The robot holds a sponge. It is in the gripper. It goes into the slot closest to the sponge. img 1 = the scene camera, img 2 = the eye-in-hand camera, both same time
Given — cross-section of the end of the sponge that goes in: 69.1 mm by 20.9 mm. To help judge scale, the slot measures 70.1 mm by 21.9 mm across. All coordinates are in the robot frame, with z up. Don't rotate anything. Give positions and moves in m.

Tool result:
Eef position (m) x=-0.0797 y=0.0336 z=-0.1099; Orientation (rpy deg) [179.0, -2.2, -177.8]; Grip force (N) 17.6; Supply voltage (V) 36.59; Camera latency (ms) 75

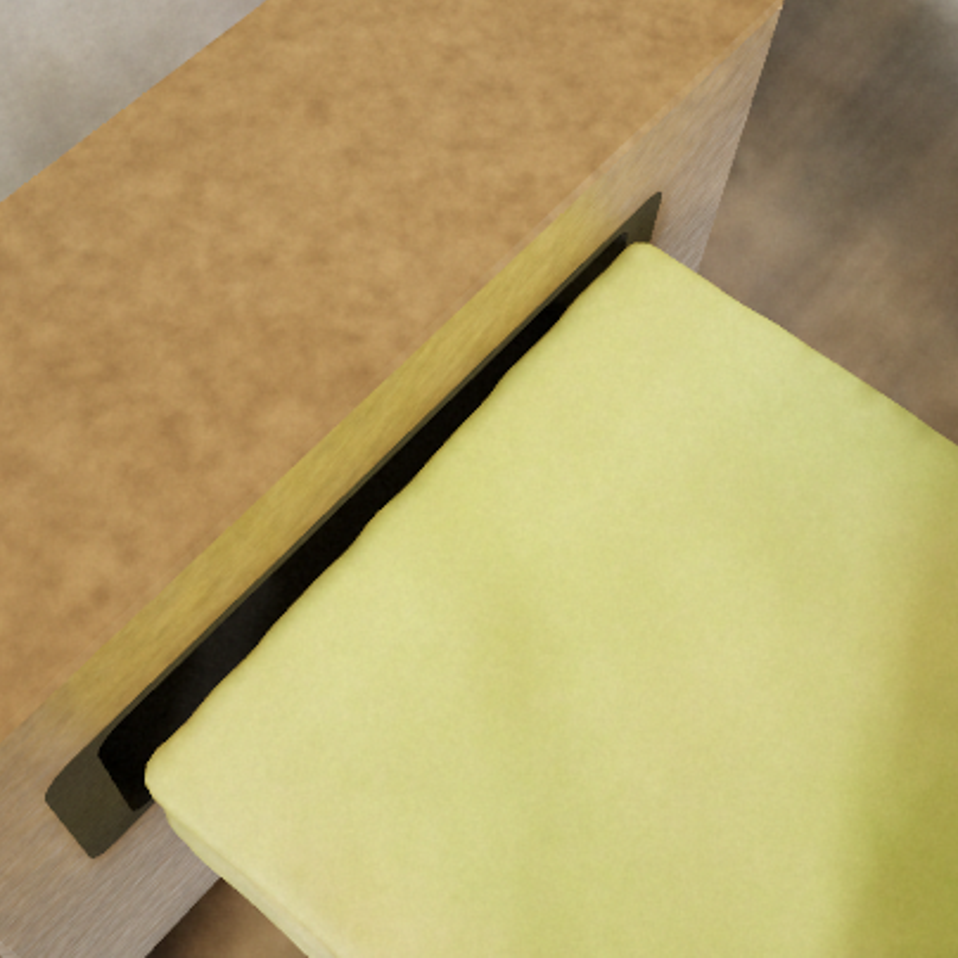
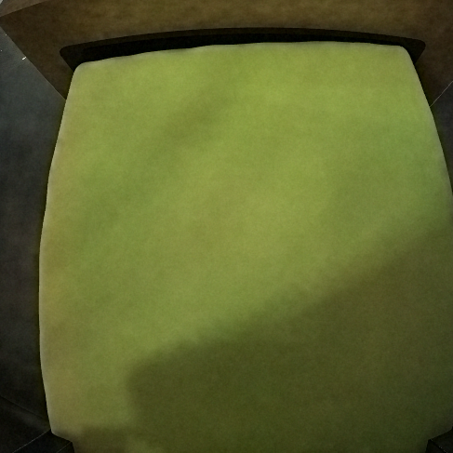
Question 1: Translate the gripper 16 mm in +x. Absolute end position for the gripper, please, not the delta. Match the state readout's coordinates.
x=-0.0637 y=0.0336 z=-0.1099
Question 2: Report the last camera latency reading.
75 ms
